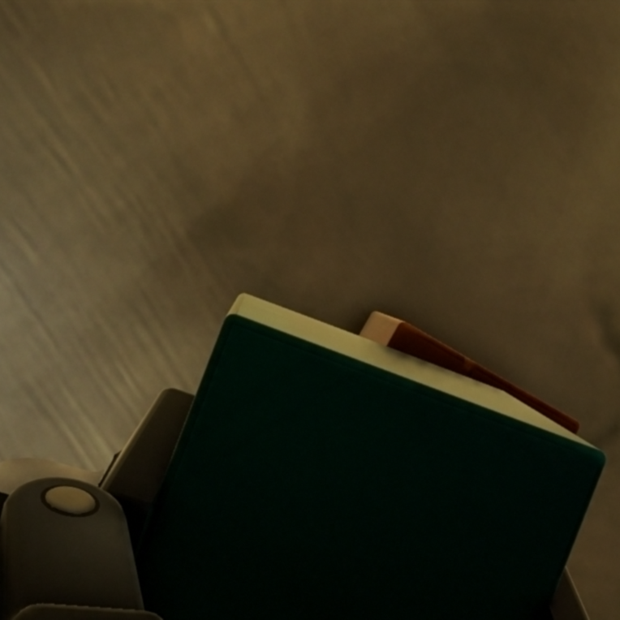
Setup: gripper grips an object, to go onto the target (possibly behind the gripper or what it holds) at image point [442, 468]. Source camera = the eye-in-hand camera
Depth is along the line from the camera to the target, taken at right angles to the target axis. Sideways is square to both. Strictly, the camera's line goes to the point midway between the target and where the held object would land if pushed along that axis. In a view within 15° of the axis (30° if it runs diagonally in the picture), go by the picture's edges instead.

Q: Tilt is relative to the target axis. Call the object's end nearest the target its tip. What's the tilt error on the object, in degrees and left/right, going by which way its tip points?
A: 2° right

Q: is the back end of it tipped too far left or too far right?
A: left

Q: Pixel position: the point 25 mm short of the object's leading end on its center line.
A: (334, 520)

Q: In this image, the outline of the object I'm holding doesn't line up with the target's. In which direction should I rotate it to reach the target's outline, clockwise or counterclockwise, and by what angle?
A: Clockwise, 9°.

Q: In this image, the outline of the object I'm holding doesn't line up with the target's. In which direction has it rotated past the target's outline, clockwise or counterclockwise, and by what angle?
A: Counterclockwise, 9°.

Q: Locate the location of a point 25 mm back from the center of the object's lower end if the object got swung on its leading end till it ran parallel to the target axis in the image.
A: (338, 518)

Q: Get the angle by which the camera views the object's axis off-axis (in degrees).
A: 15

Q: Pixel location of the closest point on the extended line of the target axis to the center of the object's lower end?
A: (444, 470)

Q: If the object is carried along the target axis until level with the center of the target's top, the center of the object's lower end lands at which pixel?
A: (324, 475)

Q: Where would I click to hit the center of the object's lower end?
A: (324, 477)

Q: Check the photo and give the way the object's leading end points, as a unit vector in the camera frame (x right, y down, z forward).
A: [-0.13, -0.07, 0.99]

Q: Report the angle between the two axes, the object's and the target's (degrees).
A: 2
